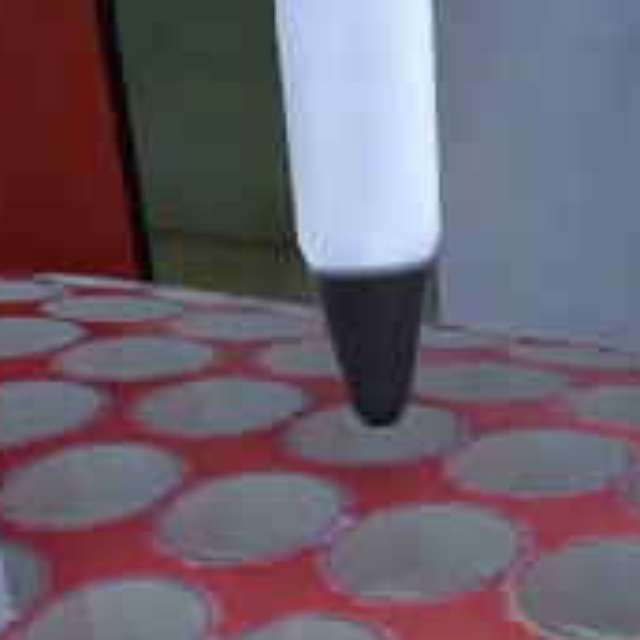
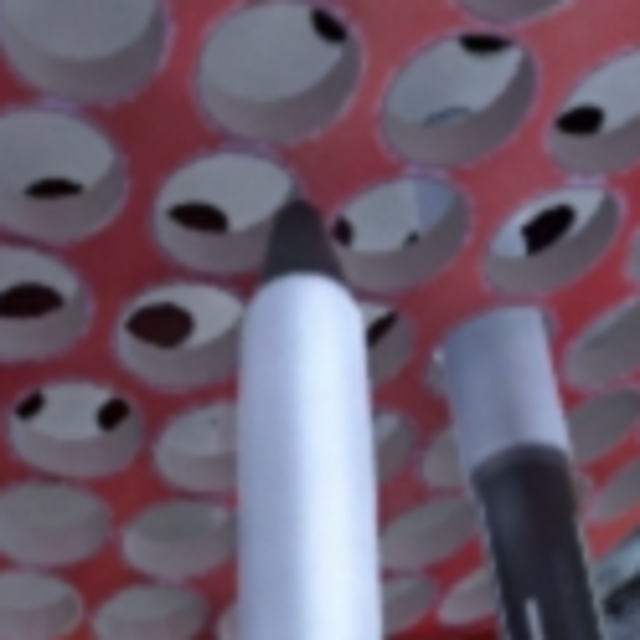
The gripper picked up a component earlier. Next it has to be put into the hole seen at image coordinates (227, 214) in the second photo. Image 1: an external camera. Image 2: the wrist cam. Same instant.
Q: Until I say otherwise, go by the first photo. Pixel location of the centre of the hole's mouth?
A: (373, 432)
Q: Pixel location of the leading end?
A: (381, 423)
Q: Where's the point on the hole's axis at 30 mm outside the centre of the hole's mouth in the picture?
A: (345, 29)
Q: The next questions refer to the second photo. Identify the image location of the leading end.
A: (298, 210)
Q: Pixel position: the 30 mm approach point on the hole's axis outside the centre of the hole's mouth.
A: (267, 475)
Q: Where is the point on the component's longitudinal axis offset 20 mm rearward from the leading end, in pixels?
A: (303, 388)
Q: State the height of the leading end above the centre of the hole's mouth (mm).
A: 3
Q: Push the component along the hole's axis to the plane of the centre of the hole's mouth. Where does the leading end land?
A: (294, 186)
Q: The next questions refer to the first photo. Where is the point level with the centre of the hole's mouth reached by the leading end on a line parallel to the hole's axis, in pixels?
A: (383, 460)
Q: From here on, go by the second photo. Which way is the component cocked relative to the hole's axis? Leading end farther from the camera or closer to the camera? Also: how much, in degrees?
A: 1° closer
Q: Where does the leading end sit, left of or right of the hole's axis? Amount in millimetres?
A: 6 mm right
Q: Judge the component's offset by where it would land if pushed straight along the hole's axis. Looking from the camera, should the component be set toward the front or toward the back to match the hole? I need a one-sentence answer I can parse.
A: It should be set toward the back.
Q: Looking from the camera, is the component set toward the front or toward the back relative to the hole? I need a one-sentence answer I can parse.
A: It is set toward the front.
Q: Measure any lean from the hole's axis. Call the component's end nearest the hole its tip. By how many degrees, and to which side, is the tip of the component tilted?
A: 6° to the right
